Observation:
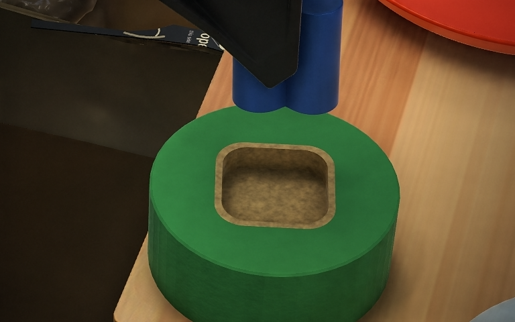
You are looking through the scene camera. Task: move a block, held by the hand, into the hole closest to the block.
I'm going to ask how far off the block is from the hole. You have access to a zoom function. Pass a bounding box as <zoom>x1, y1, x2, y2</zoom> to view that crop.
<zoom>170, 30, 440, 300</zoom>
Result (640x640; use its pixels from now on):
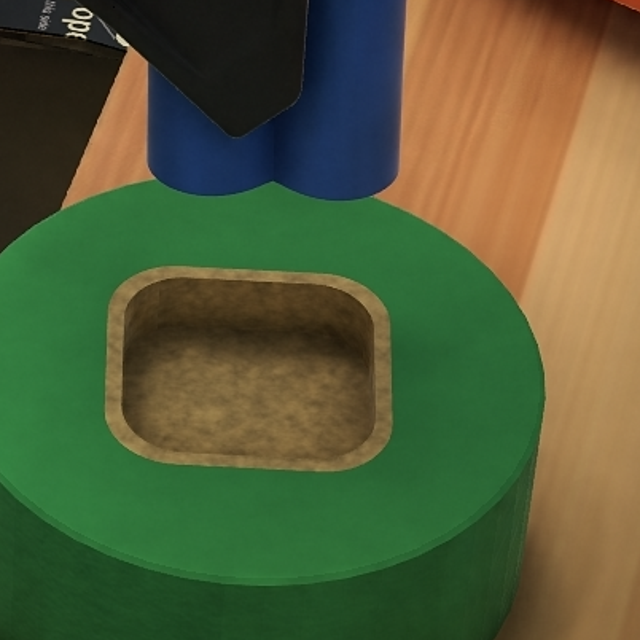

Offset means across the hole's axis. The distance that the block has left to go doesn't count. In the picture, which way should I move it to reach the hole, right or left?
left

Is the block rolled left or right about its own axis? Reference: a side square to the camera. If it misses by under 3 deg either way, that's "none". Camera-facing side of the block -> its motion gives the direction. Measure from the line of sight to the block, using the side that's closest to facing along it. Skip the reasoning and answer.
none

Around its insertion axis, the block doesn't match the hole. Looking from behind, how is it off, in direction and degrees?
Clockwise by 2°

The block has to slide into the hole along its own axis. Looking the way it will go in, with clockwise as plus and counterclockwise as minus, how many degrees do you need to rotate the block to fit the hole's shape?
-2°

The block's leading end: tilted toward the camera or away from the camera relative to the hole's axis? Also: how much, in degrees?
8 deg toward

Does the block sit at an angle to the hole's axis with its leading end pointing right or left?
right

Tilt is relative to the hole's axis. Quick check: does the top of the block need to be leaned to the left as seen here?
No.

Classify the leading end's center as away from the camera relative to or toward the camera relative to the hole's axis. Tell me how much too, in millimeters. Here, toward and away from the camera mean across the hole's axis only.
11.5 mm away

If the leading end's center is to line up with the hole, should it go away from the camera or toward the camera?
toward

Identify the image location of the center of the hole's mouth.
[248, 366]

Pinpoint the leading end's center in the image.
[274, 130]

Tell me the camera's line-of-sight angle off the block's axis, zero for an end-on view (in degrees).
58

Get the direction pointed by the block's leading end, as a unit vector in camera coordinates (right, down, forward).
[-0.02, 0.82, 0.57]

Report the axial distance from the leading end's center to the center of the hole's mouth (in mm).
36.4

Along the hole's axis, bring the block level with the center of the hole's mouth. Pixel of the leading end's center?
[259, 314]
